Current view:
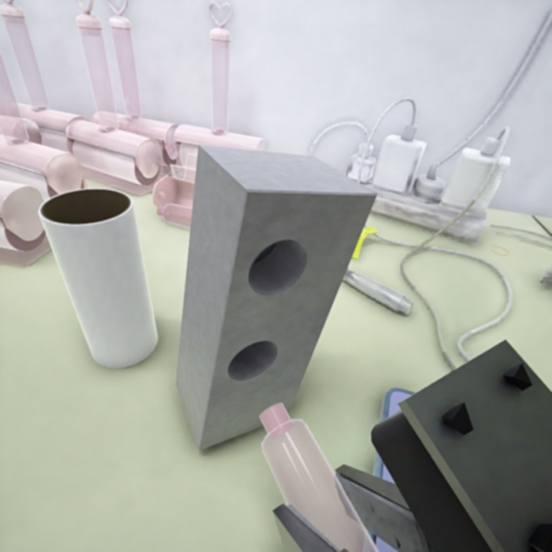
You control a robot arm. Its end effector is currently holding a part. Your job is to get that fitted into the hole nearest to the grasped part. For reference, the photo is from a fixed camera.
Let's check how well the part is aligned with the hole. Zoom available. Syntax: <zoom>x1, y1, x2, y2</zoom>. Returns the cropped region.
<zoom>120, 252, 420, 552</zoom>
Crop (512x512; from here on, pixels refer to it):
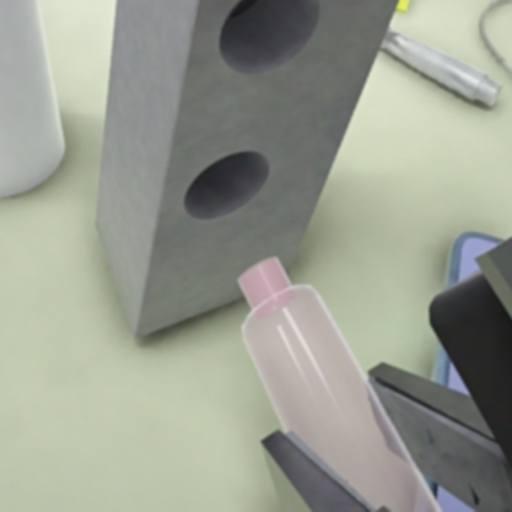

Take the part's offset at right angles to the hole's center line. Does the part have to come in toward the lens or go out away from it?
in

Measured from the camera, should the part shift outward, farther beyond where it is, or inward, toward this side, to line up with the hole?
Inward

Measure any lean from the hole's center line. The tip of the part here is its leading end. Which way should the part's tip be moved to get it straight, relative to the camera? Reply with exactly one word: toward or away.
away

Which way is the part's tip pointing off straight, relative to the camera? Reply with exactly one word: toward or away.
toward
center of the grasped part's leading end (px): (257, 269)
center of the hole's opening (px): (228, 186)
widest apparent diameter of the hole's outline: 96 px
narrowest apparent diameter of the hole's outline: 52 px
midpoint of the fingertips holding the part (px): (338, 438)
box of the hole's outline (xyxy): [183, 151, 269, 219]
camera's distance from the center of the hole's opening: 14.7 cm
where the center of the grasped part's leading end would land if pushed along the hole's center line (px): (227, 214)
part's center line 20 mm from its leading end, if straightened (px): (300, 345)
